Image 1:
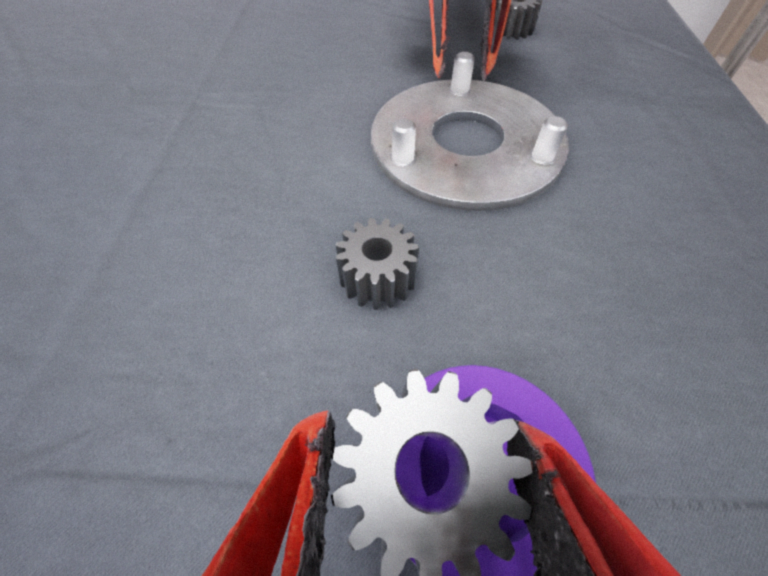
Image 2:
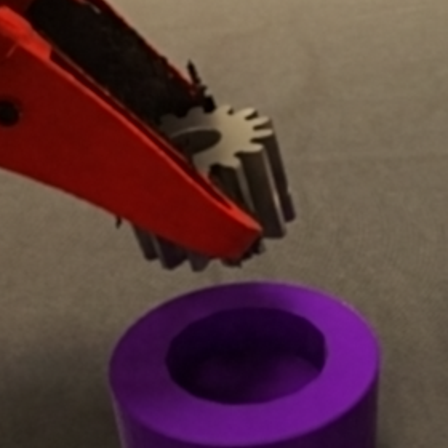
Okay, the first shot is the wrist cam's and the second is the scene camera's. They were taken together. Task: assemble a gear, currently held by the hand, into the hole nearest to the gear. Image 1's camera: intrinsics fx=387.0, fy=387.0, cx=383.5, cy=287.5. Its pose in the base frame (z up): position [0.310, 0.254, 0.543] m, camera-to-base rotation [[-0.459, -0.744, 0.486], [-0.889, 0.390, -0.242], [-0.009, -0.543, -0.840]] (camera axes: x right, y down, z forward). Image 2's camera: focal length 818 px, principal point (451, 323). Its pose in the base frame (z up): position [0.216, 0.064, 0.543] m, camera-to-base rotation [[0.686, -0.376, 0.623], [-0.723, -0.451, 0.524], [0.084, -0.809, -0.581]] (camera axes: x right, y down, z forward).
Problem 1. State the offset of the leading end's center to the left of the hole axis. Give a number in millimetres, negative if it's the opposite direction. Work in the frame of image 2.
5

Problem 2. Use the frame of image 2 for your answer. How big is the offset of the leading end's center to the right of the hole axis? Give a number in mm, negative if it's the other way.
-5

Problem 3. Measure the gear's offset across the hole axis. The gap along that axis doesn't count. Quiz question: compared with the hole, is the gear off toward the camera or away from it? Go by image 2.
Away from it

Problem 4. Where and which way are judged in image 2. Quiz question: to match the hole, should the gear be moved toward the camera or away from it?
Toward it
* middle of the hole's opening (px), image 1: (485, 467)
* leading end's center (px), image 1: (421, 465)
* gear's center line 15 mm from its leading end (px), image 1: (426, 468)
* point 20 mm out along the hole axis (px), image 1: (499, 456)
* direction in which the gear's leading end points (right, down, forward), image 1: [0.00, 0.38, 0.93]
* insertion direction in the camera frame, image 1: [0.01, 0.54, 0.84]
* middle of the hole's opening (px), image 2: (248, 352)
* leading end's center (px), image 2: (218, 226)
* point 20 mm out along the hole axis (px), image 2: (243, 290)
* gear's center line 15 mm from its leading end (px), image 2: (202, 178)
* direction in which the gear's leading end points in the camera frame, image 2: [0.09, 0.77, 0.64]
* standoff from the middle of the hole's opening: 26 mm
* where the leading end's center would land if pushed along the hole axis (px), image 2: (225, 306)
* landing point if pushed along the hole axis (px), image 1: (415, 478)

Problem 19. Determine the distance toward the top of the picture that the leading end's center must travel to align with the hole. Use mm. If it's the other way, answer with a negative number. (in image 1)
3

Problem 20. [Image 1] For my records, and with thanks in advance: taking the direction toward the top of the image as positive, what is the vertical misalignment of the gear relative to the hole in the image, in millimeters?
-3 mm

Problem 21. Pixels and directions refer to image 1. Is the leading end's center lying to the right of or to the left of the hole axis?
left

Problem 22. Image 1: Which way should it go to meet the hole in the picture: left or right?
Right

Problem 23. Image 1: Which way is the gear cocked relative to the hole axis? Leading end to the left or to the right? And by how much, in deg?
0.5° left
